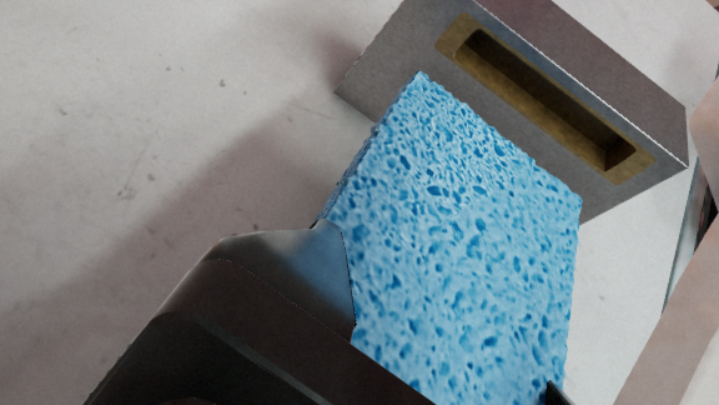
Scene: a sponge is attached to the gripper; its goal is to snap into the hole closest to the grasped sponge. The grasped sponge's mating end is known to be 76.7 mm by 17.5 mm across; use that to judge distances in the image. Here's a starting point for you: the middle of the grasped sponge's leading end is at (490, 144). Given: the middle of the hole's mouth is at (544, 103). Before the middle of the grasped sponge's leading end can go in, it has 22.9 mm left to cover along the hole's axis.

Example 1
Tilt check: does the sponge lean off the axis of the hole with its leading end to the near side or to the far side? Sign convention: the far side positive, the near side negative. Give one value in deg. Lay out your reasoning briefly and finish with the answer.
Leading end at (490, 144)
50 mm back along its center line: (452, 255)
If it were straight, that would be at (448, 264)
The difference has a component of 9.4 px to the near side
At about 1.94 px/mm, that's 9.4 / 1.94 = 4.8 mm
Its rear end leans asin(4.8 / 50) = 6° that way, so its leading end points to the far side
Final answer: 6
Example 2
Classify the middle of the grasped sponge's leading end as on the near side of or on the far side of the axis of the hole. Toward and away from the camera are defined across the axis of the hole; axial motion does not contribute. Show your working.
Leading end at (490, 144), hole at (544, 103)
Gap along the axis ≈ 22.9 mm
Pushed straight in, it lands at (503, 103)
Its miss has a component of 12.6 px to the far side
Scale that way ≈ 1.93 px/mm
Offset = 12.6 / 1.93 = 6.5 mm
Final answer: far side
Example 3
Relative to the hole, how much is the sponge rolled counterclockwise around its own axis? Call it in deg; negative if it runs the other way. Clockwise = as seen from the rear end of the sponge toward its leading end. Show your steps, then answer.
Across its leading end, its midline runs from (408, 78) to (568, 207)
Matched to the hole, that would run from (407, 79) to (569, 206)
So it's rolled about 1° clockwise
Final answer: -1
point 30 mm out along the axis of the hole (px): (530, 159)
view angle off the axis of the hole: 41°
